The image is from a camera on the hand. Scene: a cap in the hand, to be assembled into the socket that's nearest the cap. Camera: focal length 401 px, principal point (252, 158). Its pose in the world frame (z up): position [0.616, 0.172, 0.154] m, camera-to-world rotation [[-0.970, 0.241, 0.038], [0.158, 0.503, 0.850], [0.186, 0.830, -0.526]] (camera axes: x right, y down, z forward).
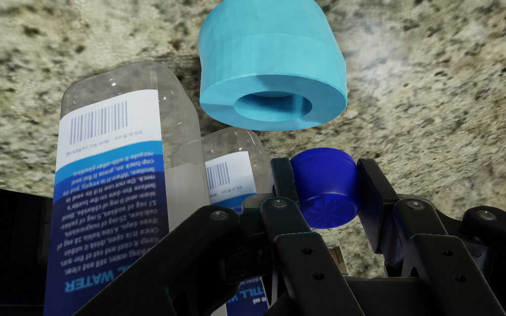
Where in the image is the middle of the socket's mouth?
(272, 107)
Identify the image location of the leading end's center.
(319, 168)
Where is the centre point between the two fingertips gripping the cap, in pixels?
(319, 179)
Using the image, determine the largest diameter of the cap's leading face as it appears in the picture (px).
72 px
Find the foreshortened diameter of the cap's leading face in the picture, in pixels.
43 px
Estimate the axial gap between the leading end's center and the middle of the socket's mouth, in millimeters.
30.8 mm
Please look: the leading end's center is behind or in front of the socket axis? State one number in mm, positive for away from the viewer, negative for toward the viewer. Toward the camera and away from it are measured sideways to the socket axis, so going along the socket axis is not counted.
-5.8
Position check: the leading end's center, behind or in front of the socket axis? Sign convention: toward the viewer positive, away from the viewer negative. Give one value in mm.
+5.8
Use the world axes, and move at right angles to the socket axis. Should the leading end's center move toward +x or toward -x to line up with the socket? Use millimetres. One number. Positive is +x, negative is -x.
+19.9
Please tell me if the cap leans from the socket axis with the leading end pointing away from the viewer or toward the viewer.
away
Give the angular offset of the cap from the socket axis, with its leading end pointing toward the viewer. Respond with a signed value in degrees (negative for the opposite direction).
-24
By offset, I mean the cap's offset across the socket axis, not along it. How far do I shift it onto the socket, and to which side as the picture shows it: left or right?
20.5 mm to the left
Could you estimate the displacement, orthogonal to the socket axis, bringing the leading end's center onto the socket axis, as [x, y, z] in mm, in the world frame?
[19.9, 4.2, -6.4]
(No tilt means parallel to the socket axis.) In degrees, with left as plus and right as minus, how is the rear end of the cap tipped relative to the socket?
-4°
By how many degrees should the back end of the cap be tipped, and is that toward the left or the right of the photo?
4°, toward the left.
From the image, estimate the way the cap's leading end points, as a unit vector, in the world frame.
[-0.16, 0.15, -0.98]
